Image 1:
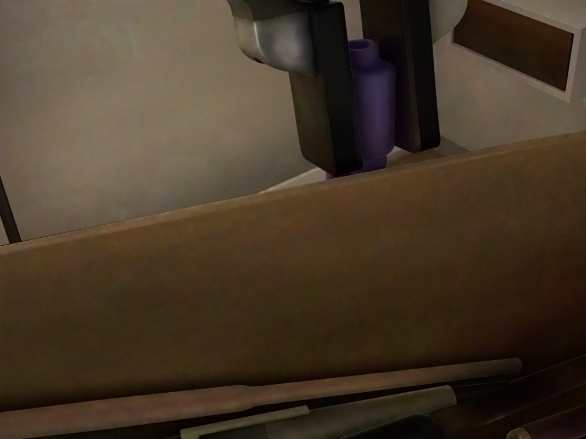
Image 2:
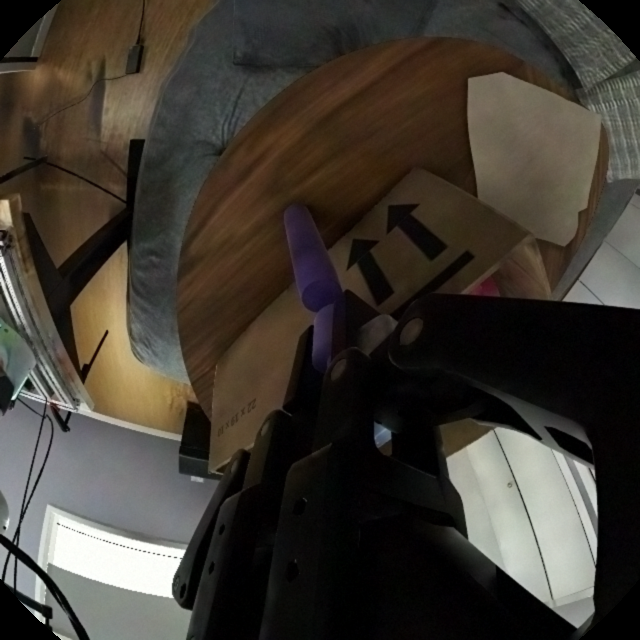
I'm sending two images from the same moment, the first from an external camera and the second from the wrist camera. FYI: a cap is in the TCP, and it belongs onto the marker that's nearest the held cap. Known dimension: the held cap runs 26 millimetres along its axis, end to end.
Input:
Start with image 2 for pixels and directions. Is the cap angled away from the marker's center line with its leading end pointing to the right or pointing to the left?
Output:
Right
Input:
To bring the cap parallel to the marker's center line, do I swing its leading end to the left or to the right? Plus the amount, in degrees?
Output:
Left, 6°
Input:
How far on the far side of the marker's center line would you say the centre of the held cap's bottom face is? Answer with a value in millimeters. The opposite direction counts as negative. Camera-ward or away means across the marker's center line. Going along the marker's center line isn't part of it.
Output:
6.5
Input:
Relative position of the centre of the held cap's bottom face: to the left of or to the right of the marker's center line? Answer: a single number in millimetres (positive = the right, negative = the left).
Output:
2.4
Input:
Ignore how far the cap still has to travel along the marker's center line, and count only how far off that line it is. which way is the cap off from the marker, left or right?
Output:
right
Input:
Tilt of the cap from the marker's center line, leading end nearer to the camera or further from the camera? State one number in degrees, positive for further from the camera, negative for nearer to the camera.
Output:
6
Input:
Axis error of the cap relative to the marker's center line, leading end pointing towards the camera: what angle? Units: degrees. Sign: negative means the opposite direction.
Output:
-6
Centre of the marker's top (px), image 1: [357, 157]
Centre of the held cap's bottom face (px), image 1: [362, 147]
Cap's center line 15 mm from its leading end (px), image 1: [359, 90]
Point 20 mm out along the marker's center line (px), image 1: [359, 88]
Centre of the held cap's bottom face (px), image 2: [335, 320]
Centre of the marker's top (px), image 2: [322, 296]
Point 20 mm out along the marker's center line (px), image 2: [332, 334]
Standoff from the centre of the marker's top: 7.4 mm
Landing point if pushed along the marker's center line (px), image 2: [332, 308]
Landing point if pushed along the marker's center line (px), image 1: [361, 172]
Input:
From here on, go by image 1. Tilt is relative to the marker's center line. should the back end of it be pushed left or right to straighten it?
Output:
right
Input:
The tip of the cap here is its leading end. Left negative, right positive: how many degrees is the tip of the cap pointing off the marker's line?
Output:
5°
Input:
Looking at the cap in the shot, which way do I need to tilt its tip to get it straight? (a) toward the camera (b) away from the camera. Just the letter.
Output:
b
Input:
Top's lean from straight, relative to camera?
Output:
7° away from the camera.
